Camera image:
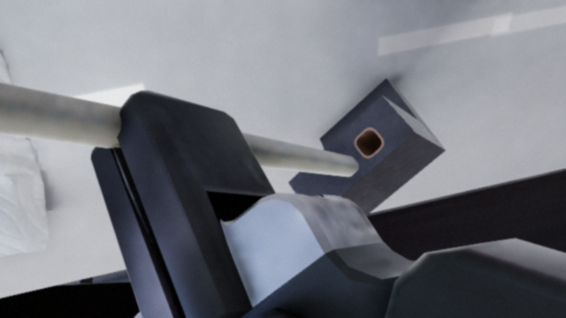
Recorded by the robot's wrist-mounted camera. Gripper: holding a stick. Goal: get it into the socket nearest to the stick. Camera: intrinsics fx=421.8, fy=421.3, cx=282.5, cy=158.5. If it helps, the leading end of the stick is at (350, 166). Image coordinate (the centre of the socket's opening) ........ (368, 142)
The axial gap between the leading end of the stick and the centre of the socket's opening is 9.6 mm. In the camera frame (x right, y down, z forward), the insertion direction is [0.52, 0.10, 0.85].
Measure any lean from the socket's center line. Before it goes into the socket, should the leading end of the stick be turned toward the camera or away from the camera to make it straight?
away
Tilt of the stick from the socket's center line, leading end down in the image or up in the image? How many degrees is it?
1 degree up
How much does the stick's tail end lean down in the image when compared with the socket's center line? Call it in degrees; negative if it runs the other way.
+1
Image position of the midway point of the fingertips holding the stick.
(165, 127)
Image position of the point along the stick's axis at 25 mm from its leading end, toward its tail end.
(308, 159)
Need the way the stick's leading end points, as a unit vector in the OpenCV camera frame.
[0.57, 0.09, 0.81]
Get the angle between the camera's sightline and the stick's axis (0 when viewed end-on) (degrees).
26
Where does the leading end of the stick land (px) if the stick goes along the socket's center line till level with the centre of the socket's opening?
(361, 169)
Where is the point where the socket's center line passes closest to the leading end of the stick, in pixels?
(358, 138)
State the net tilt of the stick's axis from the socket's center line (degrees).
3
